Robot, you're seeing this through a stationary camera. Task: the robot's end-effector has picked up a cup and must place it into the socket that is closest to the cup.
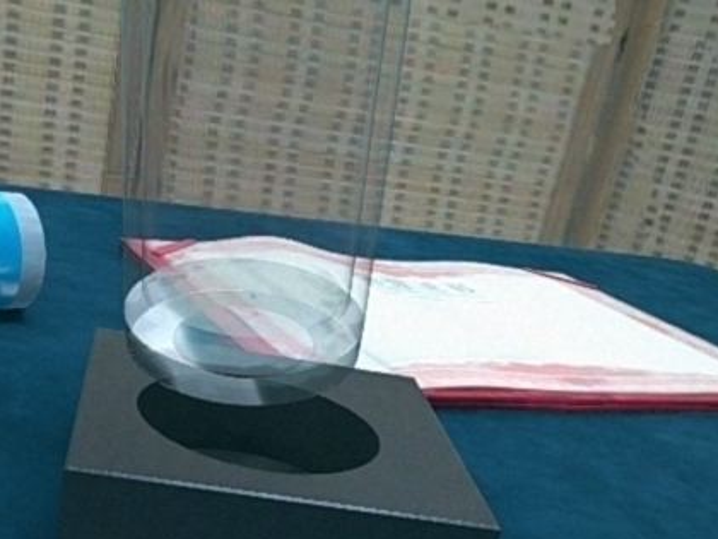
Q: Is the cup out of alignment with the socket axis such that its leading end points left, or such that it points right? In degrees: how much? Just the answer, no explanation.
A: Right, 5.7°
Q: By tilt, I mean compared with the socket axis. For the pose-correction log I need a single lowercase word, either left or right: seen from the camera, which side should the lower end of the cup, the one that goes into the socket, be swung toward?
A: left
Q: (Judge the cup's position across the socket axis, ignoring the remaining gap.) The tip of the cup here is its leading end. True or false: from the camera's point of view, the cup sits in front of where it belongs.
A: False
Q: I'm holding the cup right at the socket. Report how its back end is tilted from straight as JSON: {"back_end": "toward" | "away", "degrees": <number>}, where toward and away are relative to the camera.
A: {"back_end": "toward", "degrees": 12.9}
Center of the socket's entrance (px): (259, 419)
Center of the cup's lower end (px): (242, 342)
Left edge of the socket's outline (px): (138, 395)
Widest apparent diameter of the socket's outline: 248 px
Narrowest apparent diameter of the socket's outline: 89 px
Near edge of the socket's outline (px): (251, 468)
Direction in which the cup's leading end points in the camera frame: [-0.07, 0.79, 0.61]
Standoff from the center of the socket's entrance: 17.8 mm
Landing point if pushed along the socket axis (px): (231, 400)
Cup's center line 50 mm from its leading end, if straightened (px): (276, 164)
